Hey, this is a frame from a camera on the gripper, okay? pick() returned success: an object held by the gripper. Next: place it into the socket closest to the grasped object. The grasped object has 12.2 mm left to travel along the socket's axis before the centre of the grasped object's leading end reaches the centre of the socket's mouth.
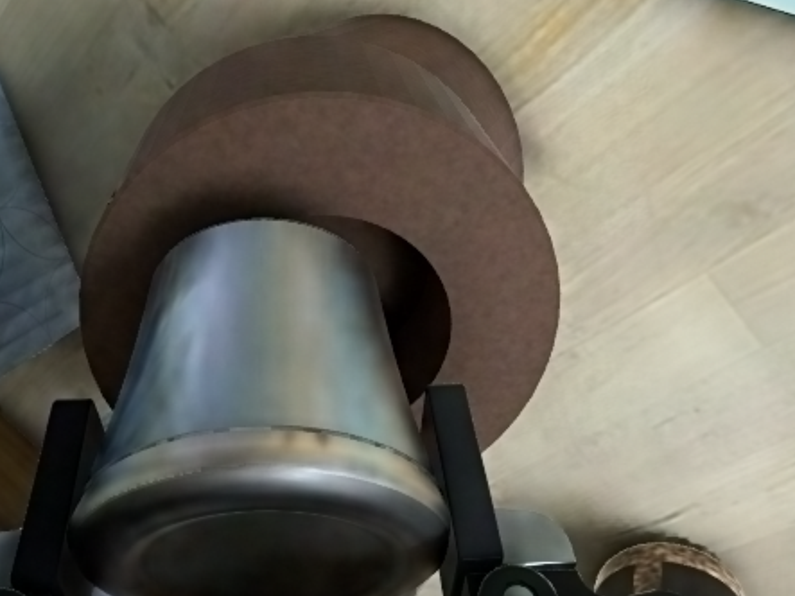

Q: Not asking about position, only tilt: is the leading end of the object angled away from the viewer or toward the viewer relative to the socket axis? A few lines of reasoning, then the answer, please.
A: Leading end at [265, 299]
50 mm back along its center line: [264, 511]
If it were straight, that would be at [258, 445]
The difference has a component of 79.3 px away from the viewer
At about 4.48 px/mm, that's 79.3 / 4.48 = 17.7 mm
Its back end leans asin(17.7 / 50) = 21° that way, so its leading end points toward the viewer
Final answer: toward
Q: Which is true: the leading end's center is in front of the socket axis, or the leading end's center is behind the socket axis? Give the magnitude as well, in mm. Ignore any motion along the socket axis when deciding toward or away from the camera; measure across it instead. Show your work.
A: Leading end at [265, 299], socket at [322, 336]
Gap along the axis ≈ 12.2 mm
Pushed straight in, it lands at [266, 274]
Its miss has a component of 62.8 px toward the viewer
Scale that way ≈ 3.75 px/mm
Offset = 62.8 / 3.75 = 16.7 mm
Final answer: 16.7 mm in front
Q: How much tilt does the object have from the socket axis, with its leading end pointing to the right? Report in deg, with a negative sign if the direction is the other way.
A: 0
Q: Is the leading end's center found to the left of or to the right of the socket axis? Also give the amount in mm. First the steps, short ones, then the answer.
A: Leading end at [265, 299], socket at [322, 336]
Gap along the axis ≈ 12.2 mm
Pushed straight in, it lands at [266, 274]
Its miss has a component of 54.6 px to the left
Scale that way ≈ 4.27 px/mm
Offset = 54.6 / 4.27 = 12.8 mm
Final answer: 12.8 mm left
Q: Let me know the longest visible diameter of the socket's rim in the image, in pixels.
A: 260
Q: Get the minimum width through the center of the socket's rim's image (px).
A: 221
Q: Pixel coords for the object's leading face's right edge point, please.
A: [377, 297]
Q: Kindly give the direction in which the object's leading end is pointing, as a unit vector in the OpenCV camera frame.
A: [-0.04, -0.80, 0.60]
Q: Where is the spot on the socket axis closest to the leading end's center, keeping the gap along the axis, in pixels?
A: [324, 363]
